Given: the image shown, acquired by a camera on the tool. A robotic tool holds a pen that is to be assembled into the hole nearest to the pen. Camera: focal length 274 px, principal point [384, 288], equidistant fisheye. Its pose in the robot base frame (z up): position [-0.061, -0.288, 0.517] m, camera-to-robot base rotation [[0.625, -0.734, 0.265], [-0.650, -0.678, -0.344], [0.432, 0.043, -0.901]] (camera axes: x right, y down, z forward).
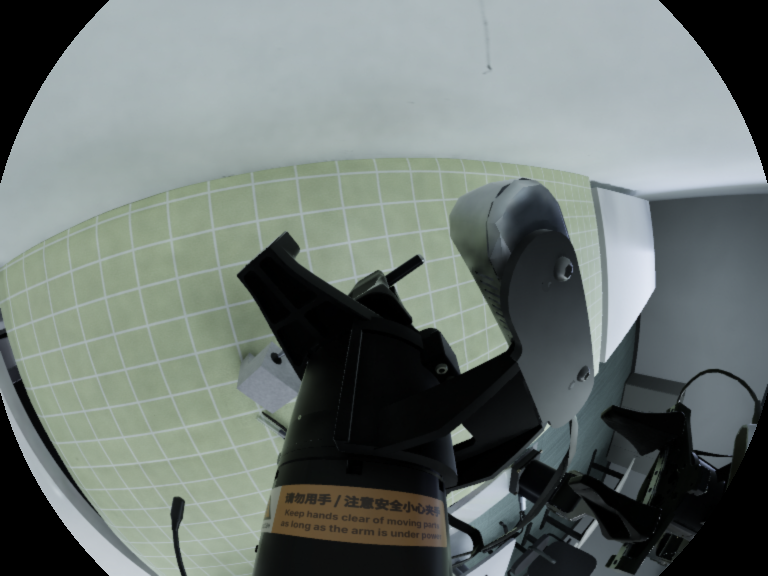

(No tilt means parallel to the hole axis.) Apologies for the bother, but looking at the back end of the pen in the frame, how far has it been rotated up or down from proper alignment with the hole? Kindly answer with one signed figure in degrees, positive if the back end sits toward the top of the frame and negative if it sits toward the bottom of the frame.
-5.6°

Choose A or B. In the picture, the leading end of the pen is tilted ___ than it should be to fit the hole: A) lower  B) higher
B
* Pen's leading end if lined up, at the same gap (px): [278, 356]

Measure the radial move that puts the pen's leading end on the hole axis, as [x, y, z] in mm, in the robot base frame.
[0.1, 0.0, -0.2]
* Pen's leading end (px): [278, 356]
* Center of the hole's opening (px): [276, 358]

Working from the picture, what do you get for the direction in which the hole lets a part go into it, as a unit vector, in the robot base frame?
[-0.88, 0.00, -0.48]

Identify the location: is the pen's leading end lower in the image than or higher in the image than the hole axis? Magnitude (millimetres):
0.0 mm
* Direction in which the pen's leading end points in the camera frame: [-0.82, 0.56, 0.07]

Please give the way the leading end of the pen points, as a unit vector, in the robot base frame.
[-0.91, 0.13, -0.40]
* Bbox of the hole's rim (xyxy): [271, 353, 281, 364]
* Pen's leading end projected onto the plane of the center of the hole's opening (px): [276, 358]
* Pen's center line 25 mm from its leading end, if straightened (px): [298, 339]

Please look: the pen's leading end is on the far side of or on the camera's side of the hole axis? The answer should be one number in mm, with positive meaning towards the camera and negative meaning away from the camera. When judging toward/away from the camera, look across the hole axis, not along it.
0.2

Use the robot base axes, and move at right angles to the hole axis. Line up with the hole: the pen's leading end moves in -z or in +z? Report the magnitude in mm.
0.2 mm -z

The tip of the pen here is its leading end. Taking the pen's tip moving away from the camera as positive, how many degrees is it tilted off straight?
-6.7°

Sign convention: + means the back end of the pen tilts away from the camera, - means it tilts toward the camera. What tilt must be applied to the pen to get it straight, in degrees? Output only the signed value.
-6.7
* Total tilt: 8.7°
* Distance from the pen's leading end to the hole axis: 0.2 mm
